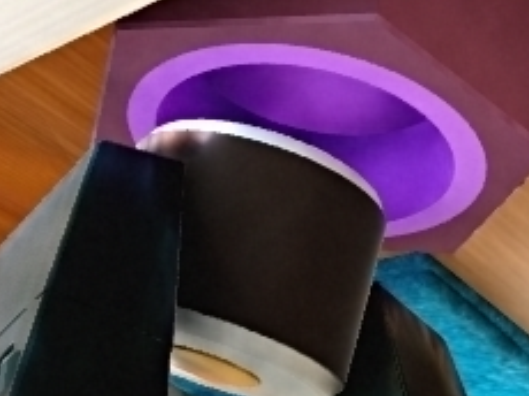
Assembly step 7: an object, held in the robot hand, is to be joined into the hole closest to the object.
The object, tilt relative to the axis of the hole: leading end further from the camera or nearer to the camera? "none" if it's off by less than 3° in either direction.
nearer
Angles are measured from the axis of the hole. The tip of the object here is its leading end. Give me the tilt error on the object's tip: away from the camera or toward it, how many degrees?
Toward the camera, 8°
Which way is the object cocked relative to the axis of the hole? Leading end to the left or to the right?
right
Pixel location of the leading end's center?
[264, 174]
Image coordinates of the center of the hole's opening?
[301, 152]
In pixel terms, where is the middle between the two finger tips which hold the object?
[220, 262]
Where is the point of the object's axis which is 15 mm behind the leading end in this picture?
[228, 286]
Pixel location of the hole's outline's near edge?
[321, 69]
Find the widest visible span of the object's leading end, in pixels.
248 px
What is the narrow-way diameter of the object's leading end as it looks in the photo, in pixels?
87 px
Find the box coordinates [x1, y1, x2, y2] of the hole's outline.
[156, 63, 455, 225]
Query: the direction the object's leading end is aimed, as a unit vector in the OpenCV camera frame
[0.31, -0.86, 0.40]
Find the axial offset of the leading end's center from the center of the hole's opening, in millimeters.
4.1 mm
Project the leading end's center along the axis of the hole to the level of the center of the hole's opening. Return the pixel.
[270, 146]
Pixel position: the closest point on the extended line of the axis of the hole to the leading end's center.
[295, 180]
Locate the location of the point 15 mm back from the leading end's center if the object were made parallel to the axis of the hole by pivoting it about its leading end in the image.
[240, 283]
